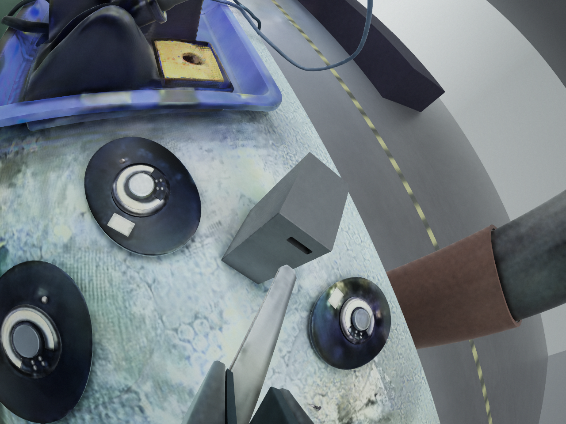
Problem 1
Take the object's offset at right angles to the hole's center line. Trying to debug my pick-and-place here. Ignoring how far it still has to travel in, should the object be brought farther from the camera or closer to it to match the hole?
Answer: Farther
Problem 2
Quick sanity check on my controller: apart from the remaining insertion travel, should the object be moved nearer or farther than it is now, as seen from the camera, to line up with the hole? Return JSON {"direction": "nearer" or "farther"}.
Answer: {"direction": "farther"}
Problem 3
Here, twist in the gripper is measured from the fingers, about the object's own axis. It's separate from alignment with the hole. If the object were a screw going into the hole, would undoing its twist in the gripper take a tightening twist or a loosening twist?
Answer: It would take a loosening twist of 14 degrees.
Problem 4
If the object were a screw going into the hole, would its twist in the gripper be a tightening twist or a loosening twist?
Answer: It would be a tightening twist of 14 degrees.
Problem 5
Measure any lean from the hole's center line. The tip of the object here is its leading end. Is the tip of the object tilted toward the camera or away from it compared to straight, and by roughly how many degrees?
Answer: Away from the camera, 12°
